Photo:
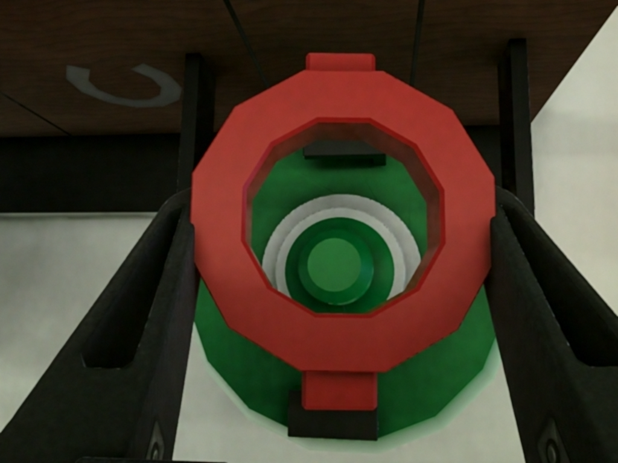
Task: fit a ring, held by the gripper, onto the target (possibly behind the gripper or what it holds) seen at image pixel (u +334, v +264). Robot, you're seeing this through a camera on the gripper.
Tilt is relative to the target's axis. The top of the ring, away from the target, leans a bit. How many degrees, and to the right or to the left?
8° to the right

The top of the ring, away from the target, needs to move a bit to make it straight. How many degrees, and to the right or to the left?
8° to the left

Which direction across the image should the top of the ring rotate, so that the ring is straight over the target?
Left

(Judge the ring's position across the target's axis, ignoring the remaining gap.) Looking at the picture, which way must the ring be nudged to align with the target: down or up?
Down

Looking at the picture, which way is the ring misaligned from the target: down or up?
Up

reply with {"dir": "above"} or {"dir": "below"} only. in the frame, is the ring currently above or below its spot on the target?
{"dir": "above"}

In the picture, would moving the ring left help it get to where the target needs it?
Yes

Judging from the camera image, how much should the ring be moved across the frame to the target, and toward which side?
2.8 mm toward the left
